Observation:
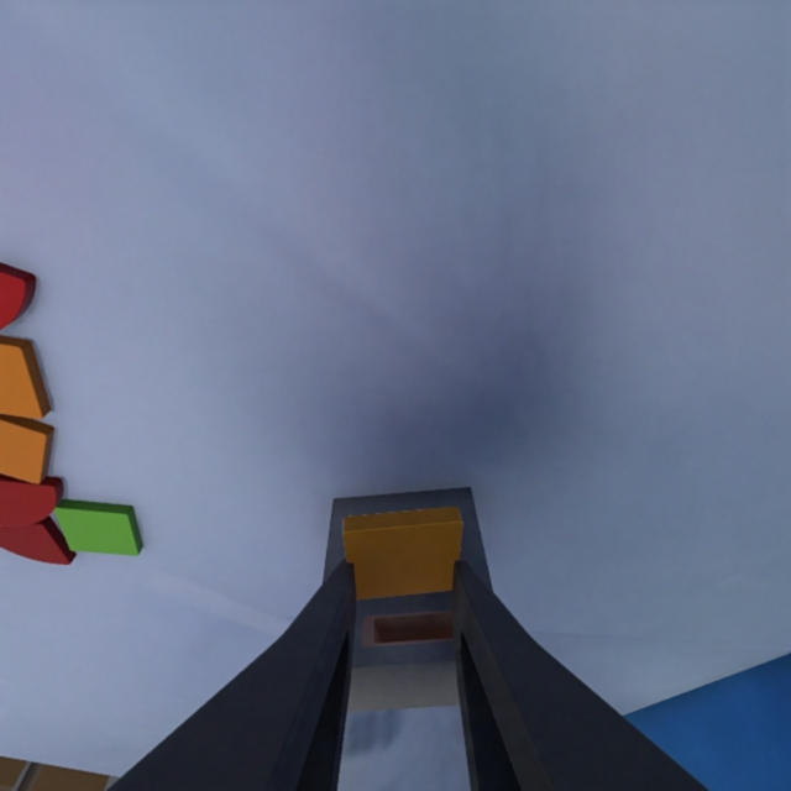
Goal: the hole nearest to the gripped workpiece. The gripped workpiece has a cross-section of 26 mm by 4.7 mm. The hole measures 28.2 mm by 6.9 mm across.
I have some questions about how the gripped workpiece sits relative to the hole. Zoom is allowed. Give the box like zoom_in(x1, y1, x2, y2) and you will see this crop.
zoom_in(310, 480, 530, 700)
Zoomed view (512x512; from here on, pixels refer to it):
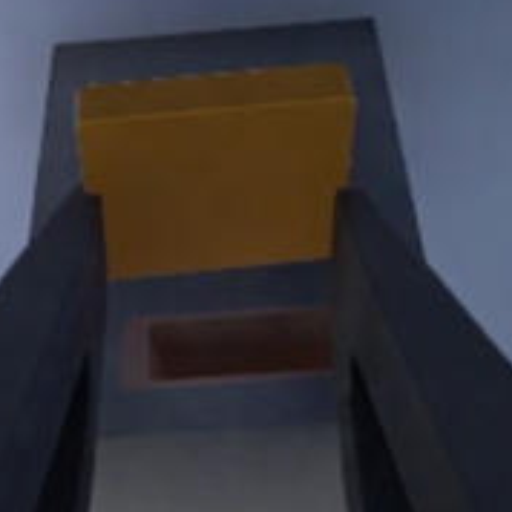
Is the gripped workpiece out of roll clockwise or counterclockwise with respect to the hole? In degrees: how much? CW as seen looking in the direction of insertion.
Counterclockwise, 4°
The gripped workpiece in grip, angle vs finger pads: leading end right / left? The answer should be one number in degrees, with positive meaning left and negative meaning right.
-2
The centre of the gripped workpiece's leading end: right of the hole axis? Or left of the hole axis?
Left
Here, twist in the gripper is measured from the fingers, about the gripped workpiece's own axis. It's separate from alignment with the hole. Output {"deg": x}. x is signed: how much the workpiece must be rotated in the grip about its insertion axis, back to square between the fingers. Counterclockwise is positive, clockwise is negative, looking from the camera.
{"deg": -6}
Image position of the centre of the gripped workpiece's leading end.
(217, 249)
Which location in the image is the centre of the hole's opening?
(264, 343)
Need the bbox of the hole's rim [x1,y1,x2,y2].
[148, 306, 387, 381]
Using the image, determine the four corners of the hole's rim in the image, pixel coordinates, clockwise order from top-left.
(149, 323), (377, 306), (387, 364), (148, 381)
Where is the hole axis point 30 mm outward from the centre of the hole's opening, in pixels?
(245, 197)
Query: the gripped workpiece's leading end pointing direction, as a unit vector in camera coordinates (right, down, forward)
[0.02, 0.82, 0.57]
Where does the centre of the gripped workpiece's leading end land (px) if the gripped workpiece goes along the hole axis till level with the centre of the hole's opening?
(234, 348)
